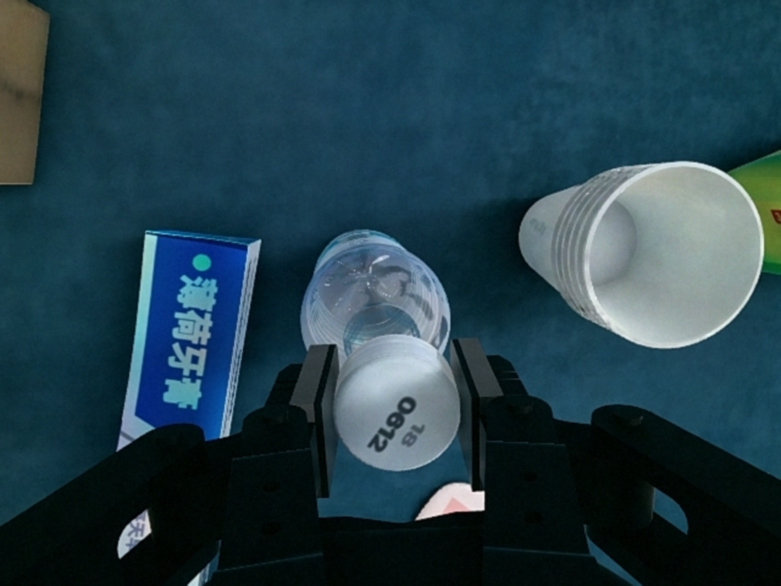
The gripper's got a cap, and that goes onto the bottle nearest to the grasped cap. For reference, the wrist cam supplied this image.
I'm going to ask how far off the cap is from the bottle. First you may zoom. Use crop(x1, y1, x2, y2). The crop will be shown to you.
crop(280, 250, 520, 490)
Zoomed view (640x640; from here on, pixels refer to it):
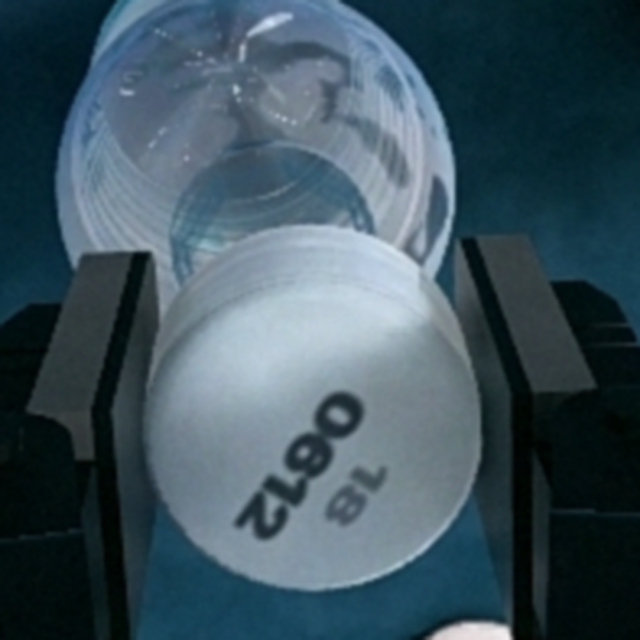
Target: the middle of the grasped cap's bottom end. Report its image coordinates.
(309, 366)
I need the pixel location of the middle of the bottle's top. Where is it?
(282, 276)
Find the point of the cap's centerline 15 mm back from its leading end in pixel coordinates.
(312, 439)
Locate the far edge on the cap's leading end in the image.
(348, 501)
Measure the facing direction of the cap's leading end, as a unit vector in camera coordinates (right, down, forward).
[-0.01, -0.28, 0.96]
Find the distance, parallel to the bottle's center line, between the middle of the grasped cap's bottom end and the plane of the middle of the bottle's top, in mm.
30.8 mm
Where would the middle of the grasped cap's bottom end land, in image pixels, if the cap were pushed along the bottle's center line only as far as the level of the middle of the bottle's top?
(283, 278)
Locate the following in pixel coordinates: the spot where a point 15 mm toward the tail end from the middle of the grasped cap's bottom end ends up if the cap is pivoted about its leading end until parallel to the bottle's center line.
(325, 423)
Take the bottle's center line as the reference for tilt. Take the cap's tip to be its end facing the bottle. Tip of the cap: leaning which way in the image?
Right
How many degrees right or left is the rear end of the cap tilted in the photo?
6° left.
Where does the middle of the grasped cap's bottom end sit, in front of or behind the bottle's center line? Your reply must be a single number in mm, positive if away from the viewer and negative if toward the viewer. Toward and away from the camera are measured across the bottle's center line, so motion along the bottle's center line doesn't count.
0.3
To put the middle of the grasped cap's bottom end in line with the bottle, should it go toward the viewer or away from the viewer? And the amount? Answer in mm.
toward, 0.3 mm
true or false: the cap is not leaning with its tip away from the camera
true
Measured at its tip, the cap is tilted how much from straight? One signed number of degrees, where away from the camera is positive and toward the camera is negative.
-4°
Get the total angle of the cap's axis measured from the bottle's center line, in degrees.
7°
